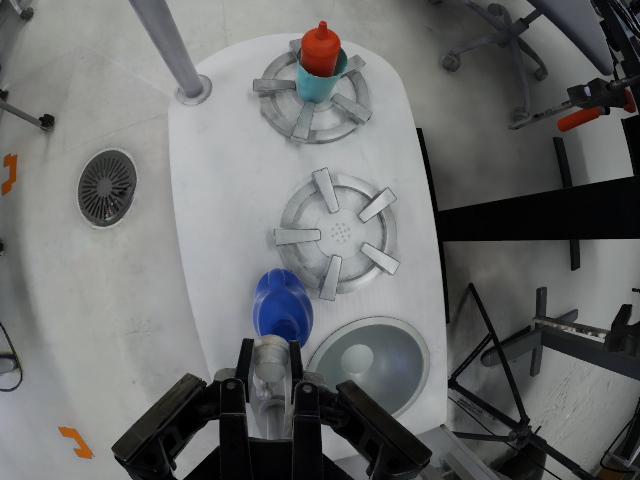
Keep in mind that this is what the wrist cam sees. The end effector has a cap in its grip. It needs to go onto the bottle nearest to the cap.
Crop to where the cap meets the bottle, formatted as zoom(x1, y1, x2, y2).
zoom(210, 300, 310, 400)
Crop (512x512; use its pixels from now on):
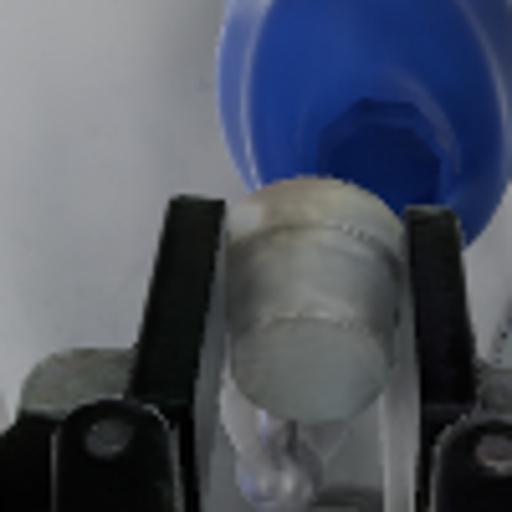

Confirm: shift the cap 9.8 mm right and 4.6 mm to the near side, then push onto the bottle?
No. Tilt the cap's rear end 2 degrees right and 17 degrees to the near side, pivoting on its leading end. Then make that move, and guide it straight on.

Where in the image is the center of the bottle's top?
(383, 178)

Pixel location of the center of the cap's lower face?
(314, 249)

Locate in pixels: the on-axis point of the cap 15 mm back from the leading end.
(310, 324)

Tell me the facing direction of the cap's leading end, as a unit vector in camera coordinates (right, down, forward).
[-0.11, -0.30, 0.95]

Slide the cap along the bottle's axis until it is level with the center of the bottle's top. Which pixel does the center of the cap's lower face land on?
(314, 210)

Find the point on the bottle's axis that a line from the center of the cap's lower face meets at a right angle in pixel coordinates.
(387, 214)
